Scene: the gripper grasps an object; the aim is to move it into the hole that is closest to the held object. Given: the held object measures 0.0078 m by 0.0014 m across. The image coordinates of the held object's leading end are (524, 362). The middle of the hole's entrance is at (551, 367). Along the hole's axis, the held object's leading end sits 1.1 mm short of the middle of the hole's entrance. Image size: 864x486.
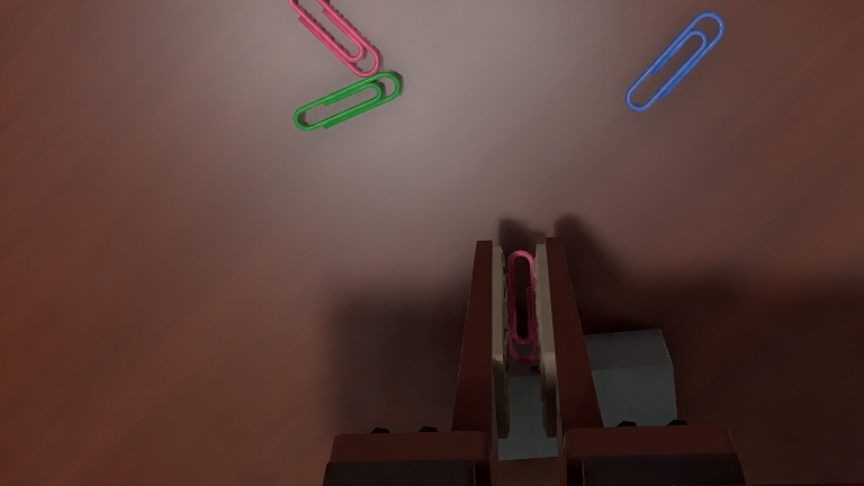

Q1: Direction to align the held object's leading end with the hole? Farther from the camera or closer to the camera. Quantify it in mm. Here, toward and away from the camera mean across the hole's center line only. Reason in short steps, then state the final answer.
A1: Leading end at (524, 362), hole at (551, 367)
Gap along the axis ≈ 1.1 mm
Pushed straight in, it lands at (524, 366)
Its miss has a component of 3.4 px farther from the camera
Scale that way ≈ 1.68 px/mm
Offset = 3.4 / 1.68 = 2.0 mm
Final answer: 2.0 mm closer

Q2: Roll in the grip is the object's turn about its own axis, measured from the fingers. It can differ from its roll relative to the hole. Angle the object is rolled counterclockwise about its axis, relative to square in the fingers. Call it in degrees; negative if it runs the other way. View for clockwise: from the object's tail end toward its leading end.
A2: -17

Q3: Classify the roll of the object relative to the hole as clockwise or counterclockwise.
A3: Clockwise

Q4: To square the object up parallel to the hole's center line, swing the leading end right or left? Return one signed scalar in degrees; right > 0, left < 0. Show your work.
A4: Leading end at (524, 362)
20 mm back along its center line: (520, 283)
If it were straight, that would be at (513, 283)
The difference has a component of 6.3 px right
At about 4.31 px/mm, that's 6.3 / 4.31 = 1.5 mm
Its tail end leans asin(1.5 / 20) = 4° that way, so its leading end points left
Final answer: 4

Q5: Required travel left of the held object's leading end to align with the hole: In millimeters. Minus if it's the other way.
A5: -6.3

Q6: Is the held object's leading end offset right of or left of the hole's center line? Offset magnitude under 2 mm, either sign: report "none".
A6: Left

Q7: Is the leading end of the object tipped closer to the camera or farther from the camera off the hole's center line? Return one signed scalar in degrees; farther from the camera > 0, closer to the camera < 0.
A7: 2

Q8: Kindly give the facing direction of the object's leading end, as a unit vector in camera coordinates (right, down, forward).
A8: [0.07, 0.96, 0.29]
